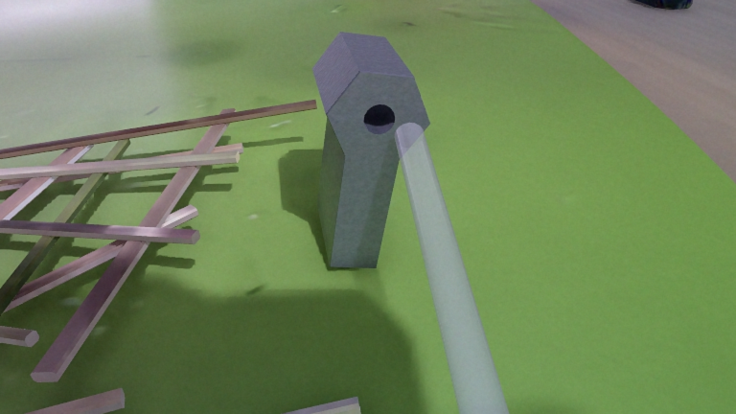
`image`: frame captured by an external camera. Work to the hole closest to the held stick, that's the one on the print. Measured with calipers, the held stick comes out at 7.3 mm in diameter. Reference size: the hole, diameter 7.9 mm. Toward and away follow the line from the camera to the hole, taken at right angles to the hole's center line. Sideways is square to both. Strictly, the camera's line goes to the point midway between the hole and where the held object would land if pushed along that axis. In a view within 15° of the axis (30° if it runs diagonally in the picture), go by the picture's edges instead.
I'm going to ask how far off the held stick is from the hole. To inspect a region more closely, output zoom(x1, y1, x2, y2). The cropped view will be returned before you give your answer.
zoom(320, 80, 480, 240)
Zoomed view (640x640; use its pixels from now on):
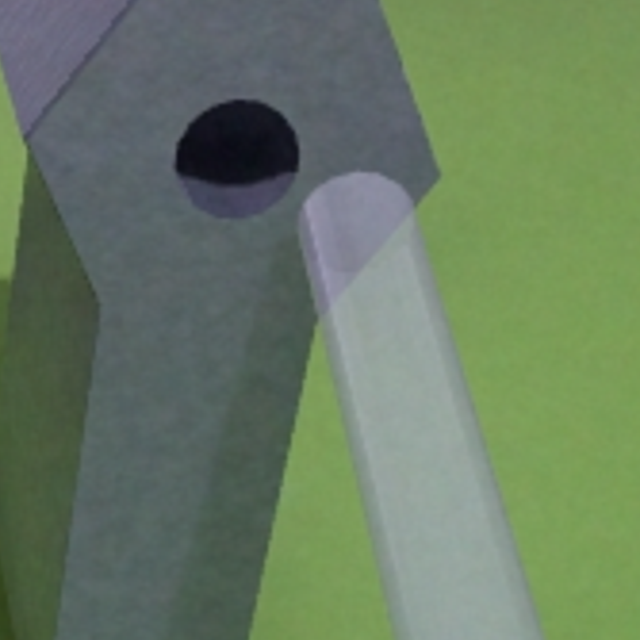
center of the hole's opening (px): (237, 160)
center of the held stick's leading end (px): (356, 222)
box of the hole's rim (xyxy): [175, 100, 299, 218]
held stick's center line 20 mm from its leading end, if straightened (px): (436, 364)
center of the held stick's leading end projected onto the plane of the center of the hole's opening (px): (341, 197)
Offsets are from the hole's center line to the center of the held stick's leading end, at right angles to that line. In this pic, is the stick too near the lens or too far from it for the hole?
Too far
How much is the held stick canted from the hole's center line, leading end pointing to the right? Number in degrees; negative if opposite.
8
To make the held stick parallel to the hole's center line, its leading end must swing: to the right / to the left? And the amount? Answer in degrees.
left, 8°
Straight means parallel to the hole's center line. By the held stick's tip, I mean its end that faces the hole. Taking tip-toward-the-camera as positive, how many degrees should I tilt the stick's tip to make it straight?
-7 degrees
